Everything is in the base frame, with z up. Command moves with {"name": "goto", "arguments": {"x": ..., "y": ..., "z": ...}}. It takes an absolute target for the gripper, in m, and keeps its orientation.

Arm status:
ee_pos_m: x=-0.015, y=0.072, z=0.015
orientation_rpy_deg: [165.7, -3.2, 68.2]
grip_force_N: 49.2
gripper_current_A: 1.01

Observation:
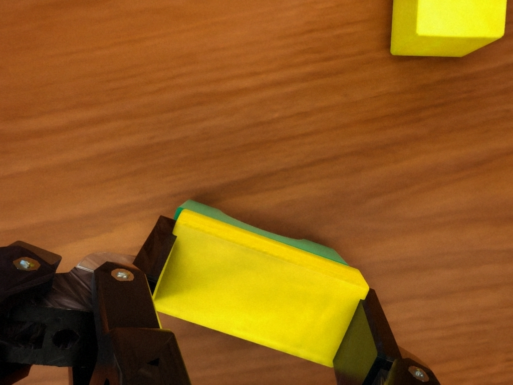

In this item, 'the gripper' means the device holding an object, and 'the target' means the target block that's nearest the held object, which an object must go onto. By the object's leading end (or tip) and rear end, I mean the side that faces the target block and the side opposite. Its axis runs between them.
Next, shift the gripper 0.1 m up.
{"name": "goto", "arguments": {"x": -0.015, "y": 0.072, "z": 0.115}}
